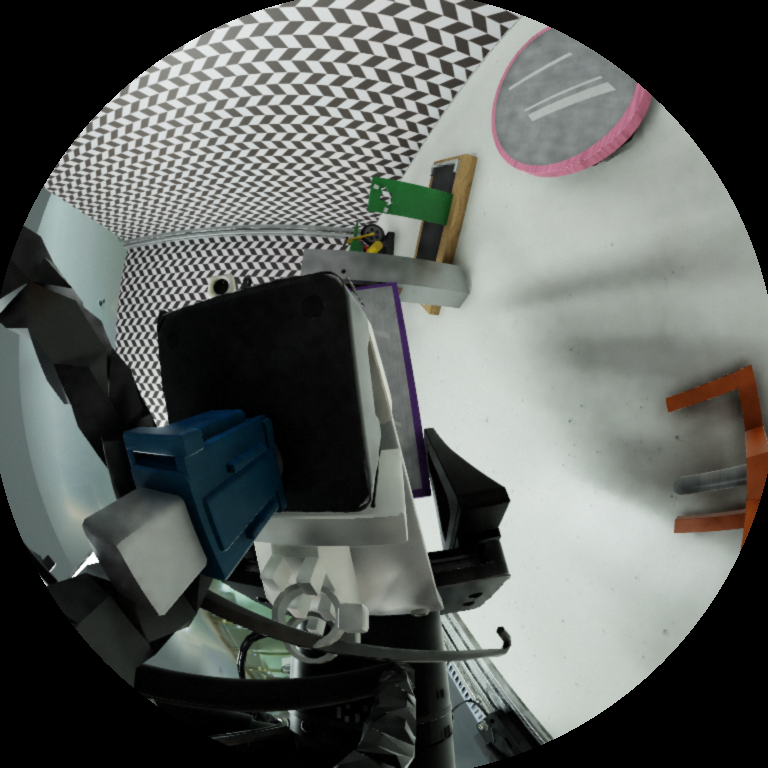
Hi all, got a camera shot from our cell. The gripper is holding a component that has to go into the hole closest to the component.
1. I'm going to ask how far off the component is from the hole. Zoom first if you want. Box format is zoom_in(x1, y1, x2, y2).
zoom_in(290, 200, 440, 350)
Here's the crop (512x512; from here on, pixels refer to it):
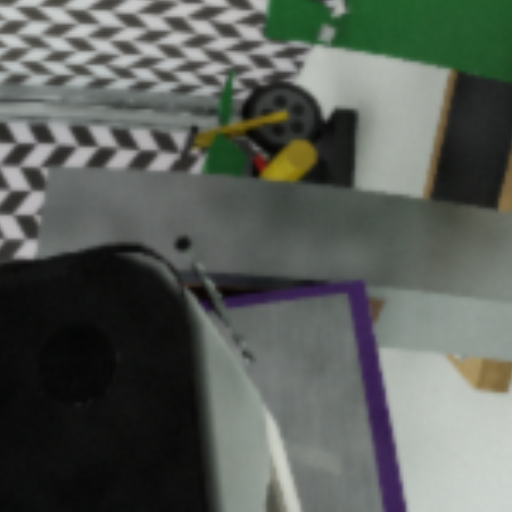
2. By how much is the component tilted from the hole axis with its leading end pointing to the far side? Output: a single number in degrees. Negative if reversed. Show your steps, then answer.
Leading end at [235, 308]
10 mm back along its center line: [237, 332]
If it were straight, that would be at [237, 335]
The difference has a component of 2.5 px to the near side
At about 2.47 px/mm, that's 2.5 / 2.47 = 1.0 mm
Its tail end leans asin(1.0 / 10) = 6° that way, so its leading end points to the far side
Final answer: 6
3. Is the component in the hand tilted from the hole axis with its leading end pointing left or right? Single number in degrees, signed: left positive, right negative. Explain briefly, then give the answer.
Leading end at [235, 308]
10 mm back along its center line: [237, 332]
If it were straight, that would be at [237, 335]
The difference has a component of 0.3 px left
At about 3.81 px/mm, that's 0.3 / 3.81 = 0.1 mm
Its tail end leans asin(0.1 / 10) = 1° that way, so its leading end points right
Final answer: -1
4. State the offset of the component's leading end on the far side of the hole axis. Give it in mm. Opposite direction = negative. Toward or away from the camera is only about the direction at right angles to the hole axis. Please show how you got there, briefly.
Leading end at [235, 308], hole at [235, 302]
Gap along the axis ≈ 4.2 mm
Pushed straight in, it lands at [235, 296]
Its miss has a component of 5.4 px to the near side
Scale that way ≈ 2.47 px/mm
Offset = 5.4 / 2.47 = 2.2 mm
Final answer: -2.2
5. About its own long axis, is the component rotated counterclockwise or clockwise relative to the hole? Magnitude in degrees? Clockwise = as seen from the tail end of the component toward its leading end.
18 deg counterclockwise
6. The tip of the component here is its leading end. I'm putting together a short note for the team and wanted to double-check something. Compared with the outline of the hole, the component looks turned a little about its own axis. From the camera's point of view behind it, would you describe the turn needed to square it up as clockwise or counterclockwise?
Clockwise
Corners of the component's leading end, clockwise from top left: [105, 316], [364, 278], [366, 303], [113, 339]
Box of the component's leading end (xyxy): [105, 278, 366, 339]
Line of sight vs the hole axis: 47 deg
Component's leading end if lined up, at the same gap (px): [235, 313]
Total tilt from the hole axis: 6 deg
